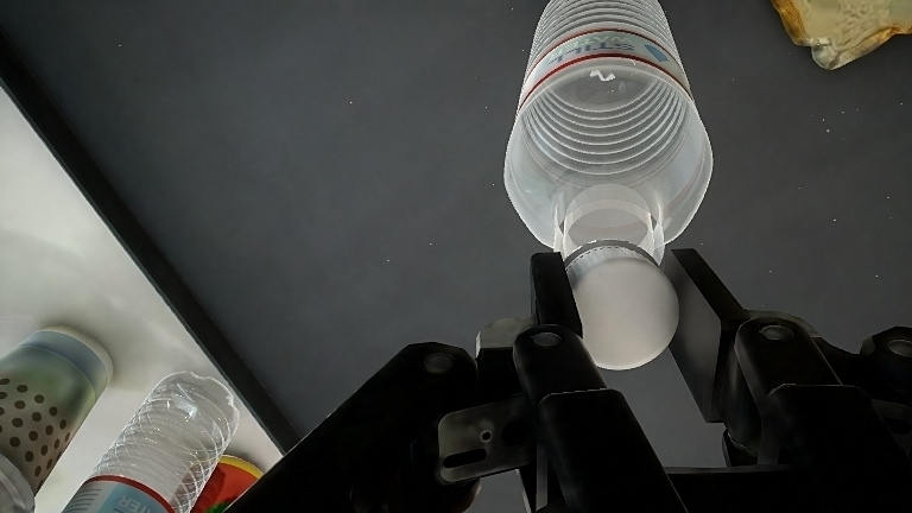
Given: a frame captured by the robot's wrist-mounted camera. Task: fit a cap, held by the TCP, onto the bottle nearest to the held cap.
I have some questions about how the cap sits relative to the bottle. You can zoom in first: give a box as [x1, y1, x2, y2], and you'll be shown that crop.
[500, 180, 720, 400]
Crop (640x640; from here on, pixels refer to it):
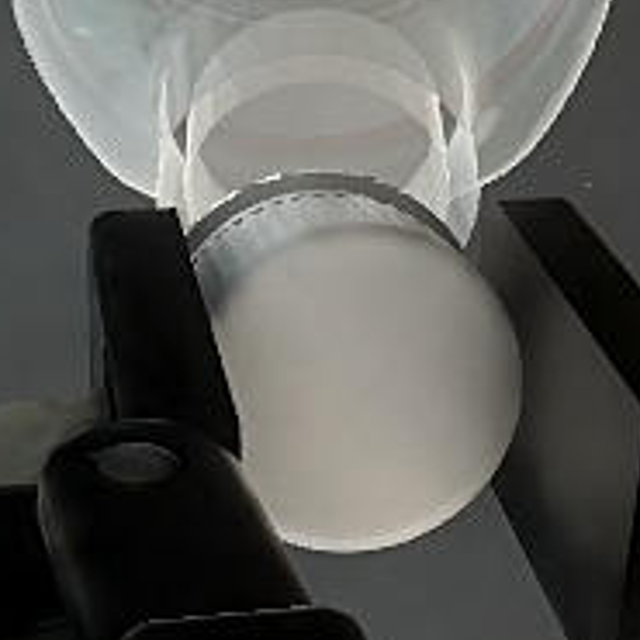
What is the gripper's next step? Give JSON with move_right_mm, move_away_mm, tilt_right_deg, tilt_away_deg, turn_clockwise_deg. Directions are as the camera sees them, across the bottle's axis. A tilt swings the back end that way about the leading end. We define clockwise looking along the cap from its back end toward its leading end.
{"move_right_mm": 0.7, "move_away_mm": -4.9, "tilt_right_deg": -10, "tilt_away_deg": 18, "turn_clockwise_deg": 0}
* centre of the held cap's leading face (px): (312, 334)
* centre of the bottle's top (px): (316, 196)
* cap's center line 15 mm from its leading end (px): (349, 388)
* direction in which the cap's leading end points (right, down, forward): [0.01, -0.21, 0.98]
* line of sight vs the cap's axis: 19°
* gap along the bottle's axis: 0.0137 m
